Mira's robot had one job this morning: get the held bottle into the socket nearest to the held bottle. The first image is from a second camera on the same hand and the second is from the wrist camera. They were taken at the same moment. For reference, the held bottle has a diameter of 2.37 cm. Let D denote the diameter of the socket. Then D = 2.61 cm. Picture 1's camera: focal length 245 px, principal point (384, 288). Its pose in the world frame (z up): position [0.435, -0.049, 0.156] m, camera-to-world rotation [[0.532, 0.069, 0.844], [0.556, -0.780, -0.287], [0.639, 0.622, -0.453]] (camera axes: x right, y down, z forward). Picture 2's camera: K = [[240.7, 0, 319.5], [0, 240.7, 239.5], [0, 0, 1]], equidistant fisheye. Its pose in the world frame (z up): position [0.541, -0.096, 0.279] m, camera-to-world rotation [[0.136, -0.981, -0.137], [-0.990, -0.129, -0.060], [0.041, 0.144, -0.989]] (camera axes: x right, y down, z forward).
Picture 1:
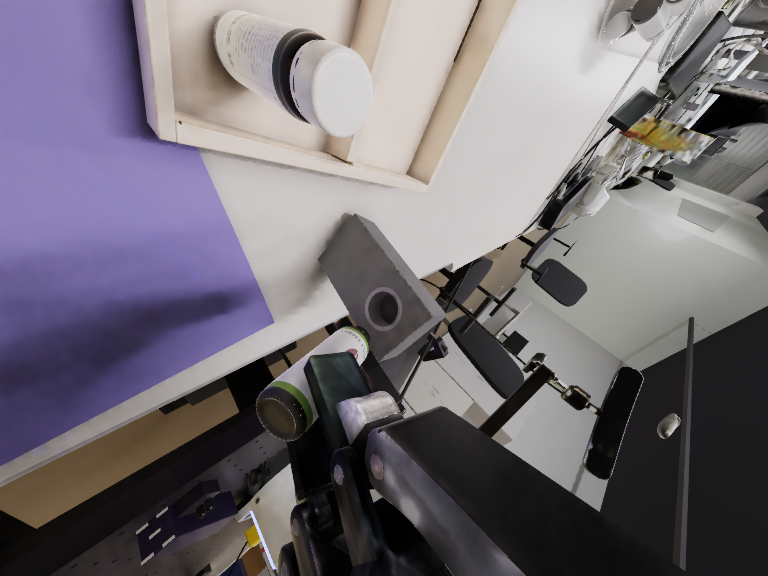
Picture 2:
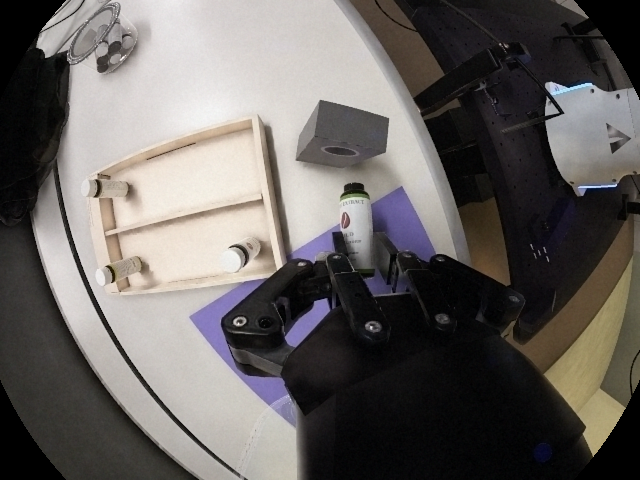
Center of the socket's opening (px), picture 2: (340, 151)
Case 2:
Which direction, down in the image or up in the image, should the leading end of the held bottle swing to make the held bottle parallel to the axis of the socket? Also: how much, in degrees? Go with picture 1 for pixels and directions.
20° down
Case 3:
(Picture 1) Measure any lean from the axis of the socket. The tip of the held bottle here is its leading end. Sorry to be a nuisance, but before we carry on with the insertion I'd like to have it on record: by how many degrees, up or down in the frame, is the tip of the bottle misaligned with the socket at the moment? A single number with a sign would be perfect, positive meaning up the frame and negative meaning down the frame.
+20°
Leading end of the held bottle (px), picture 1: (358, 337)
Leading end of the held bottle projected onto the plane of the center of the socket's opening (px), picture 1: (383, 333)
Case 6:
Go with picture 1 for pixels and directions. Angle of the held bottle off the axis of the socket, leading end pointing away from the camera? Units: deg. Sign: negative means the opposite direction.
9
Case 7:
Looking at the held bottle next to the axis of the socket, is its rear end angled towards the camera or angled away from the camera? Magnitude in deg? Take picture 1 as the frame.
9° towards
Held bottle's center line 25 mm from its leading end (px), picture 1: (338, 357)
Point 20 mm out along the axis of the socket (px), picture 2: (336, 174)
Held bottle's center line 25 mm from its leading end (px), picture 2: (356, 217)
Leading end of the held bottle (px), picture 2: (353, 186)
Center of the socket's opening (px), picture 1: (382, 308)
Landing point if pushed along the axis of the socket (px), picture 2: (358, 151)
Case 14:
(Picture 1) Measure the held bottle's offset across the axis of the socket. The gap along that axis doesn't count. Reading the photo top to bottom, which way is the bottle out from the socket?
Toward the bottom
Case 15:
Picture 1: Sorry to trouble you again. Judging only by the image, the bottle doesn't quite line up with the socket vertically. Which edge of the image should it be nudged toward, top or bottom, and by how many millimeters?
Top, 18 mm
